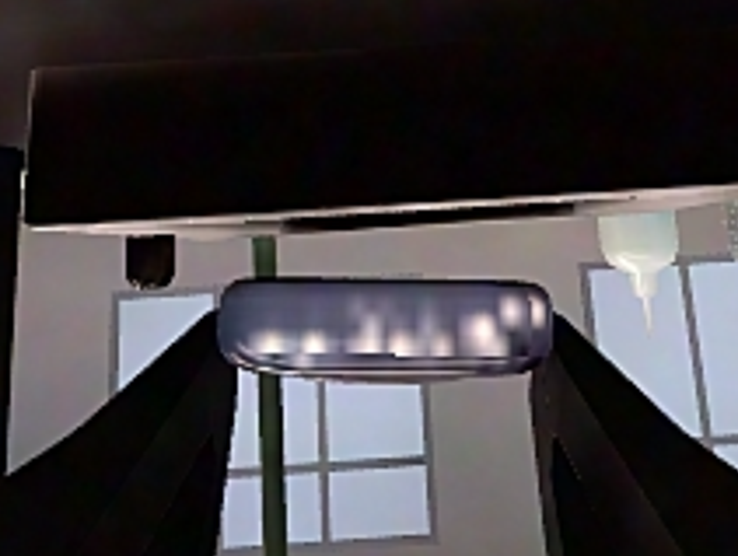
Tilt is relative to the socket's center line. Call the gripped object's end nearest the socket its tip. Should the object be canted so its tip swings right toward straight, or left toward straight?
Left
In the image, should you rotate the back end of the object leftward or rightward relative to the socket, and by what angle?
Rightward, 4°
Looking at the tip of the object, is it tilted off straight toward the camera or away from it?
Away
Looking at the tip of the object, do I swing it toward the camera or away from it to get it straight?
Toward
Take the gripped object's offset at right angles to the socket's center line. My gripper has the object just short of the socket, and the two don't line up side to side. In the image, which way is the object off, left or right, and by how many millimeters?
Left, 8 mm
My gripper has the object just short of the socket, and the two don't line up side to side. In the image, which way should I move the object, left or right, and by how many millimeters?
Right, 8 mm
